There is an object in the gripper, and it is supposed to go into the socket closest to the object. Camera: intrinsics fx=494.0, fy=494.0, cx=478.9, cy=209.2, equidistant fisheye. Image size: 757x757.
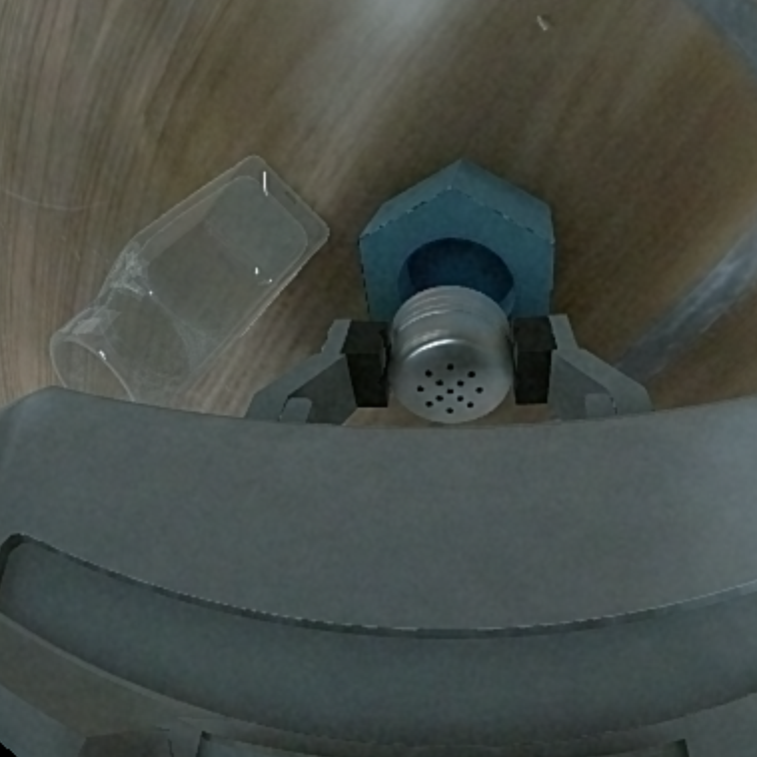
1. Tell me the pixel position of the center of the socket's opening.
(455, 291)

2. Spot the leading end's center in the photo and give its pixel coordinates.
(450, 336)

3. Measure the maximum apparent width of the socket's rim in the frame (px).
118 px

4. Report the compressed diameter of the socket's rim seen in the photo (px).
100 px

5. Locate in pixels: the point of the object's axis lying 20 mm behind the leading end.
(450, 384)

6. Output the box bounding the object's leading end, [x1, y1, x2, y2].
[391, 286, 510, 381]

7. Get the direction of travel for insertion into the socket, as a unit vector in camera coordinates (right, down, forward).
[0.08, -0.37, 0.93]

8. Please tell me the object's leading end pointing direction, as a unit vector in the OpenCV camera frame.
[-0.04, -0.36, 0.93]

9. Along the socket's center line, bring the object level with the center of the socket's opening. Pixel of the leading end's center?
(455, 316)

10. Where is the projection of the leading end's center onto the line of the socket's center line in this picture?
(451, 311)

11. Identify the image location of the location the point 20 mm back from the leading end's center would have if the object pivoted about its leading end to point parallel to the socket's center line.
(440, 384)

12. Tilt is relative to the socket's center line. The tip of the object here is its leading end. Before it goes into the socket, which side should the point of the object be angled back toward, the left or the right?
It should be angled back toward the right.

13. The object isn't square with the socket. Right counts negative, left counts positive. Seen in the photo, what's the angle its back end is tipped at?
-6.6°

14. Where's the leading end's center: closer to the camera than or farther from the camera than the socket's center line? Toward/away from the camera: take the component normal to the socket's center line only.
Farther

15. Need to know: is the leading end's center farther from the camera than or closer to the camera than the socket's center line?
Farther

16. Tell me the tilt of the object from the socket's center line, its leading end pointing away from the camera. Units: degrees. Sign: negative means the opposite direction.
2.0

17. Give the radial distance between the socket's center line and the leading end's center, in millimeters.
8.6 mm
